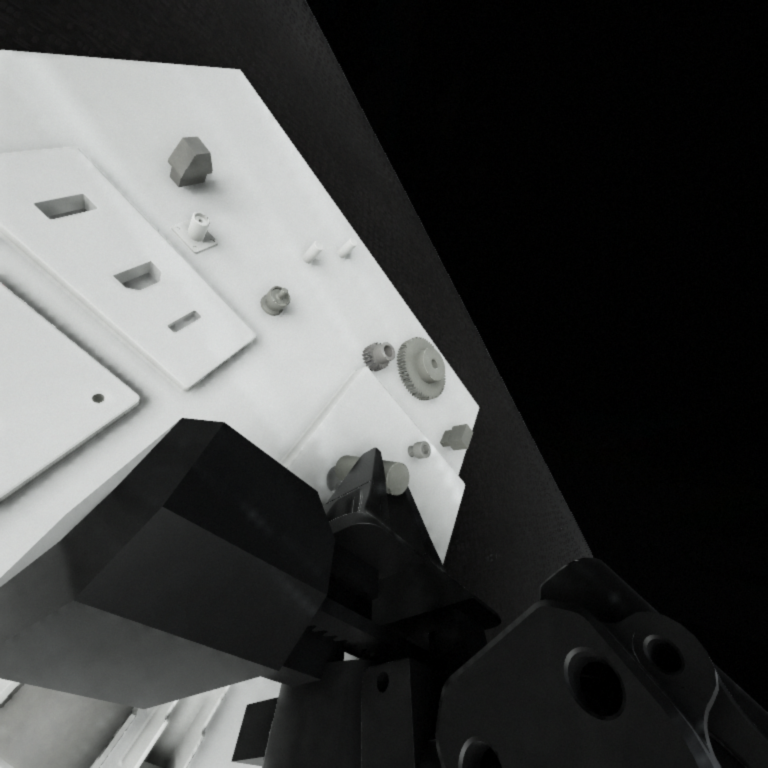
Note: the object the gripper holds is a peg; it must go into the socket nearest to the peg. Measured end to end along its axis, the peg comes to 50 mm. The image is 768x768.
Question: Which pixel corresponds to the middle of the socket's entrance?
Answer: [338, 479]

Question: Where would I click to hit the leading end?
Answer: [345, 468]

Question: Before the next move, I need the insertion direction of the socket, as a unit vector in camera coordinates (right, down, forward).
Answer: [-0.67, 0.25, 0.70]

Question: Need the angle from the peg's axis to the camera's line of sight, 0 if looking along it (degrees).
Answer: 33.8°

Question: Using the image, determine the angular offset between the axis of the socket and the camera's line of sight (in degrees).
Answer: 33.8°

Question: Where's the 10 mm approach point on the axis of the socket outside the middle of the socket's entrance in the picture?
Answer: [347, 478]

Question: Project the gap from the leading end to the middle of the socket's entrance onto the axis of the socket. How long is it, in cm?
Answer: 0.29 cm

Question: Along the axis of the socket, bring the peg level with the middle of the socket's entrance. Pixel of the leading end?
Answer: [343, 468]

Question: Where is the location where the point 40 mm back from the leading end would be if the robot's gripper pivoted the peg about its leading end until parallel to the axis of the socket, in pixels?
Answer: [388, 464]

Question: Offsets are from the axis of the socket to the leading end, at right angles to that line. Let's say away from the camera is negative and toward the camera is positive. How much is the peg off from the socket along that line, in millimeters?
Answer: -3.7 mm

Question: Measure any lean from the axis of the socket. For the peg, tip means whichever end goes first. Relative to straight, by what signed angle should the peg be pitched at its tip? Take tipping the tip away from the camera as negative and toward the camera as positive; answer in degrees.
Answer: +2.2°

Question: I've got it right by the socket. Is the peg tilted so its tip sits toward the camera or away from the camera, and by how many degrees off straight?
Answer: Tip away from the camera, 2.2°

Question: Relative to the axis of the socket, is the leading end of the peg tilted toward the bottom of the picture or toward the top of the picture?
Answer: Up

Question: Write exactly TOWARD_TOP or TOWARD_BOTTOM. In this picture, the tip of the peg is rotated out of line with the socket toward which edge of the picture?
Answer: TOWARD_TOP

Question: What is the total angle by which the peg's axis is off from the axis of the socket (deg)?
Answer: 8.9°
